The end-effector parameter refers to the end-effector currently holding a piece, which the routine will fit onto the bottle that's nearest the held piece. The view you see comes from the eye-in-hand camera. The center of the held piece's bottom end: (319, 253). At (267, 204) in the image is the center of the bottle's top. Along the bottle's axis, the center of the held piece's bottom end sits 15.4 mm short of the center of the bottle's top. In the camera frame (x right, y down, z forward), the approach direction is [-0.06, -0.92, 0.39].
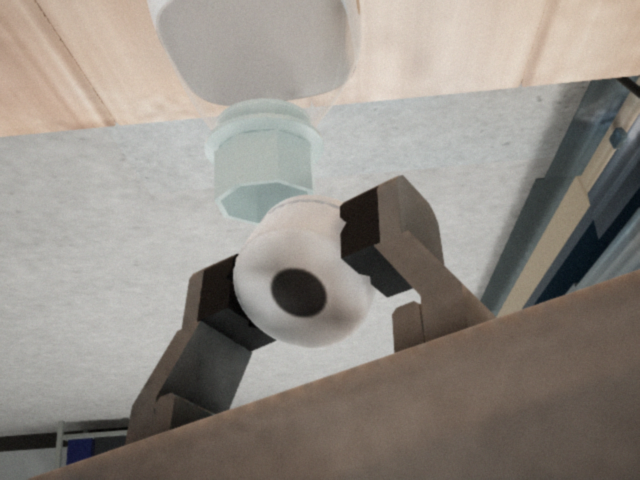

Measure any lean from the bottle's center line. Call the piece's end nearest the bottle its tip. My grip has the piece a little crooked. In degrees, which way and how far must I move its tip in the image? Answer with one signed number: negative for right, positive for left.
18.5°

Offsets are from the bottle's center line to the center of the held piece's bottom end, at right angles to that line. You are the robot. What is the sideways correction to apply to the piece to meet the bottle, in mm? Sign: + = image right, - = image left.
-12.2 mm

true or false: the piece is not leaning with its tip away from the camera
false

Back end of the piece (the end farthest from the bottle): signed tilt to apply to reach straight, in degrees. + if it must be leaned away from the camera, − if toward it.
37.3°

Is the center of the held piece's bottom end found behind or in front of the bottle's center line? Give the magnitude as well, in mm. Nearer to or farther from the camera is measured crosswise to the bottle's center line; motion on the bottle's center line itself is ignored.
In front, 3.2 mm

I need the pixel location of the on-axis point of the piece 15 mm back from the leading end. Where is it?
(301, 287)

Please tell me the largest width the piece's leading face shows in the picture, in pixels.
132 px

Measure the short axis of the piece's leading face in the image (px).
109 px

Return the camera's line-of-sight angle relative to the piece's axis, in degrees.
34.2°

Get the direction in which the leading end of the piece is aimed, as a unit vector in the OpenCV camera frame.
[0.26, -0.48, 0.84]

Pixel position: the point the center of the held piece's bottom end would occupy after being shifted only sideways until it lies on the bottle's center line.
(269, 261)

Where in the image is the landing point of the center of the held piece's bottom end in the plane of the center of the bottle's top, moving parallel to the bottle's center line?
(315, 196)
